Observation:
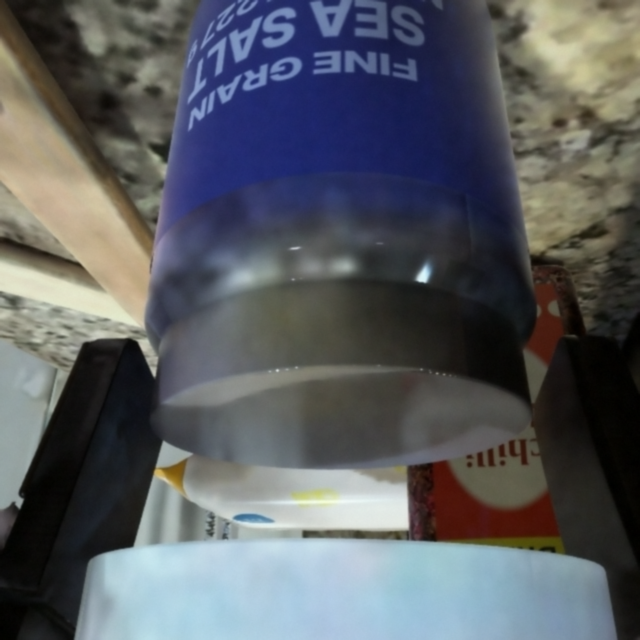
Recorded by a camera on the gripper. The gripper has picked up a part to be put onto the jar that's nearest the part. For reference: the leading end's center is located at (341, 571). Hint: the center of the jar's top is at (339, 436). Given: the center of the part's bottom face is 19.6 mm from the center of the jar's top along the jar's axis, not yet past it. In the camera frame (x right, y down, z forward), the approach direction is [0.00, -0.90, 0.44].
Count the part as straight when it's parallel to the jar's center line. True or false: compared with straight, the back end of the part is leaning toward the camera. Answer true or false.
true

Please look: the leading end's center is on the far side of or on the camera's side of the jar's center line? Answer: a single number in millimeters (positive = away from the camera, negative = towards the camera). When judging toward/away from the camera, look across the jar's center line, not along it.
-2.9

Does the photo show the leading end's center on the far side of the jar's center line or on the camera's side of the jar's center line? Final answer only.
Camera's side

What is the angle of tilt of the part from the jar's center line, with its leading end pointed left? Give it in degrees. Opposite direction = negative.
-1

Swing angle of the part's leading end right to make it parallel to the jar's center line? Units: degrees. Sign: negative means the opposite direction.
-1

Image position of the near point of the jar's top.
(338, 369)

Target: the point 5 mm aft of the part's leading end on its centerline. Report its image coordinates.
(341, 612)

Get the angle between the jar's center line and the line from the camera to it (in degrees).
76

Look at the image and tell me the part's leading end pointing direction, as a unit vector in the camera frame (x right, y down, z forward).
[0.02, -0.87, 0.49]

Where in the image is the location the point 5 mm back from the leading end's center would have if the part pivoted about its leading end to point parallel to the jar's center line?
(342, 612)

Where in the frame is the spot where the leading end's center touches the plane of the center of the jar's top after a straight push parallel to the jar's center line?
(339, 431)
